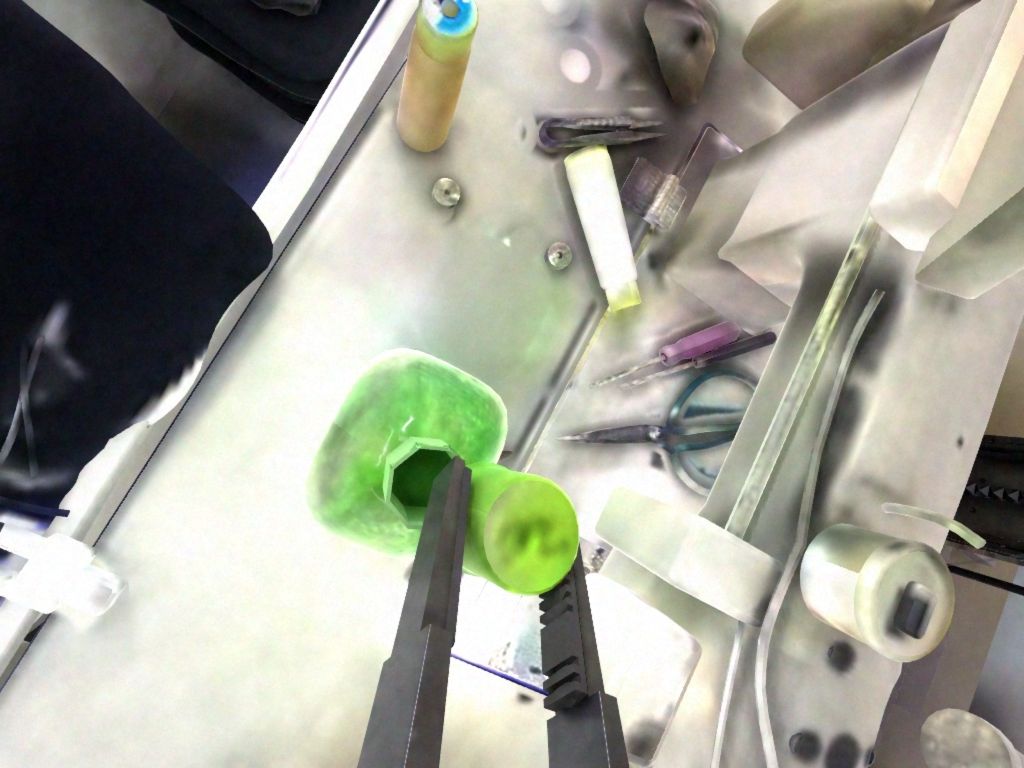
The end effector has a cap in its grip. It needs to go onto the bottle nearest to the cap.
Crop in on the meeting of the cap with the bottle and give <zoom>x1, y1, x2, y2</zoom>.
<zoom>310, 320, 600, 610</zoom>
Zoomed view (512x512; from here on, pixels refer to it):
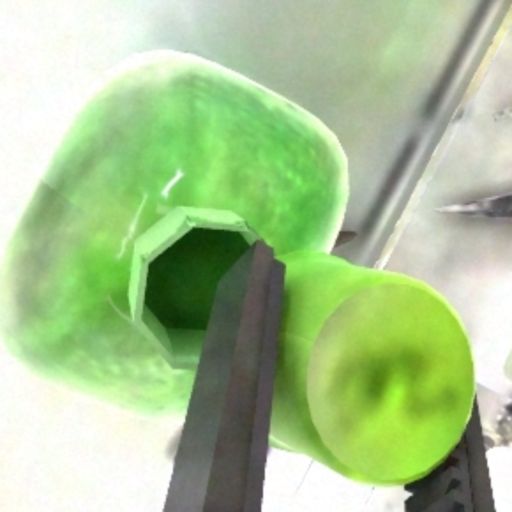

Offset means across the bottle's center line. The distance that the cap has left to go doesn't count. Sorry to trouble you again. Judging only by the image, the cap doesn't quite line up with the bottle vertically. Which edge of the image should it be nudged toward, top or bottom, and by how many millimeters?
Top, 9.8 mm

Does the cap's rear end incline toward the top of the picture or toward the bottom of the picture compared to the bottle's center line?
up

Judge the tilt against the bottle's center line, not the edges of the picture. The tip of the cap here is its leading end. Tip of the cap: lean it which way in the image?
Right

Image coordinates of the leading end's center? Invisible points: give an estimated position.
(305, 348)

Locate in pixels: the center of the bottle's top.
(213, 296)

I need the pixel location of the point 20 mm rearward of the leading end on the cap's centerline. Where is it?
(353, 357)

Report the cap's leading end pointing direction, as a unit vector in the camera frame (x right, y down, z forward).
[-0.46, 0.16, 0.87]

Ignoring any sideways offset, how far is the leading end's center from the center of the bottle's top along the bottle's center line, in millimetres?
Can't tell exactly from nearly end-on: about 0 to 18 mm. A side view would help.

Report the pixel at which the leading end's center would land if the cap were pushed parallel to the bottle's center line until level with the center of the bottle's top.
(298, 340)
